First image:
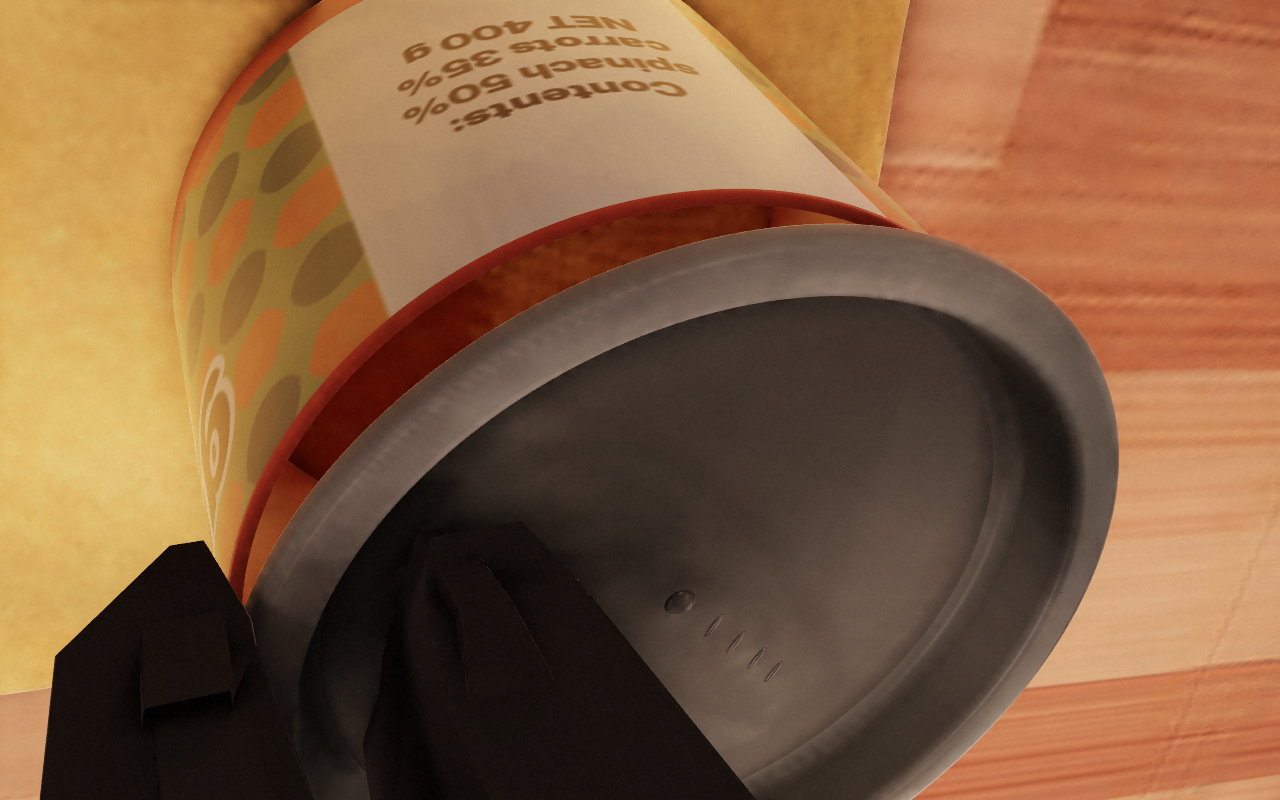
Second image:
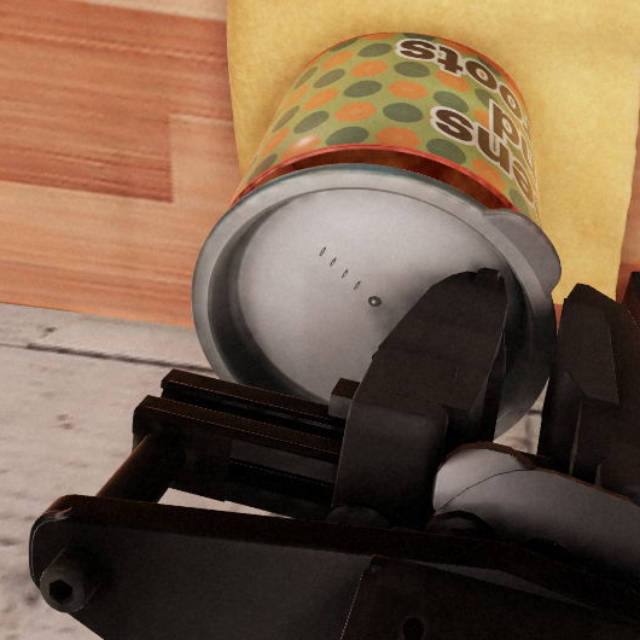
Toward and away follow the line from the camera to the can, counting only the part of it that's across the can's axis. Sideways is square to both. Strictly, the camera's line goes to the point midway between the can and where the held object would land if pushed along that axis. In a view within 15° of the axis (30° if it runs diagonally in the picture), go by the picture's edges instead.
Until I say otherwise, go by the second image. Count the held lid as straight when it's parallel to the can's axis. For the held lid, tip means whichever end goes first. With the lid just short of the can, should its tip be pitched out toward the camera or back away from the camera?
Out toward the camera
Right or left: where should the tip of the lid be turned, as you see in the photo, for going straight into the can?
left
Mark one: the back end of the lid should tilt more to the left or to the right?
right
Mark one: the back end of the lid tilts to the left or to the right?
left
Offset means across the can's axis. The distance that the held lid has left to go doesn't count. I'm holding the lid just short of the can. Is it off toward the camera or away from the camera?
It's off away from the camera.
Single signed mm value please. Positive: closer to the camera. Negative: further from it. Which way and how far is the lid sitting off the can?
-1.6
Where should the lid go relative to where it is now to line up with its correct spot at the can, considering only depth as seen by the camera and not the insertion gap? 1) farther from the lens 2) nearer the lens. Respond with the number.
2
